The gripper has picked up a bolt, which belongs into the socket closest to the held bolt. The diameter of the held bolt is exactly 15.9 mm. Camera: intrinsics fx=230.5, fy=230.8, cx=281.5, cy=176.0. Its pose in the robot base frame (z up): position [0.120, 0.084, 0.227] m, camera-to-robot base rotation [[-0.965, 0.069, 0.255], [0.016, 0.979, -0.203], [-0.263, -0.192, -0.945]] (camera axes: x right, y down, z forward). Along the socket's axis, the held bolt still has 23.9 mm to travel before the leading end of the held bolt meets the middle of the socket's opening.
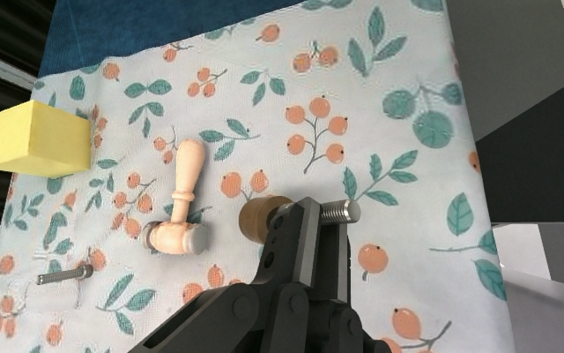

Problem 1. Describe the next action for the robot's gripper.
Swing the bolt's back end 6.2° toward the bottom of the picture, pivoting on its leading end. Shift the bolt 3 mm toward the bottom of the picture and 9 mm to the far side. Then push it straight in.
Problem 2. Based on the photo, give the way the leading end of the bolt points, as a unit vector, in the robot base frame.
[0.73, 0.02, -0.69]
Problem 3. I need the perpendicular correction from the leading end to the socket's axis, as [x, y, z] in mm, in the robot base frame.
[-5.9, 4.0, -6.2]
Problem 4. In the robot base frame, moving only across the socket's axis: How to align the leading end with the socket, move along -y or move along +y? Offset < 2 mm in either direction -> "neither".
+y
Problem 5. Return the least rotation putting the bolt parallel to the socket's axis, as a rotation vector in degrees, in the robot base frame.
[-4, 2, -4]
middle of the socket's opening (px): (280, 222)
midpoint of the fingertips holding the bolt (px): (312, 227)
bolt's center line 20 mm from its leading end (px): (308, 215)
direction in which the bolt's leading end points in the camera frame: [-0.52, 0.21, 0.83]
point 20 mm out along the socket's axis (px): (295, 224)
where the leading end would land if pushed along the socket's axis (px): (268, 216)
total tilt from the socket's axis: 6.5°
